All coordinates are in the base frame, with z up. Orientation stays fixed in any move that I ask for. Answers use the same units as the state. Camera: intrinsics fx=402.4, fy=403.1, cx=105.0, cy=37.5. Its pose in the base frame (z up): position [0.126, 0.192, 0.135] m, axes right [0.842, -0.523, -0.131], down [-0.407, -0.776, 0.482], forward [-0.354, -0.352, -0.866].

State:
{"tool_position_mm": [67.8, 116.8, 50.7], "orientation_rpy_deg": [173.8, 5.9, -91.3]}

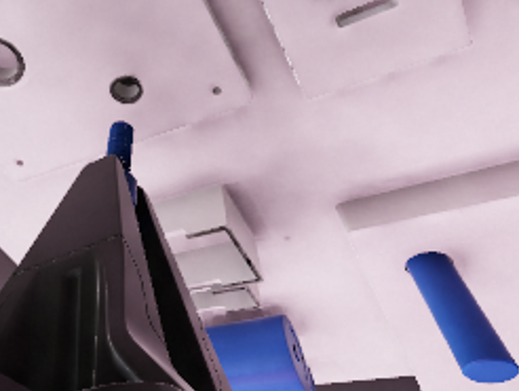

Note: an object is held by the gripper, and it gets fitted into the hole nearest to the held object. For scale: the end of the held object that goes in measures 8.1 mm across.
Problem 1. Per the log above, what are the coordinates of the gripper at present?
[67.8, 116.8, 50.7]
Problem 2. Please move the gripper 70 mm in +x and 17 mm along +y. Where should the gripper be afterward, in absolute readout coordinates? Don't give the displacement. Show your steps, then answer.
Now at [67.8, 116.8, 50.7]
Move by [70.0, 17.0, 0.0]
x: 67.8 + 70.0 = 137.8
y: 116.8 + 17.0 = 133.8
z: 50.7 + 0.0 = 50.7
Answer: [137.8, 133.8, 50.7]
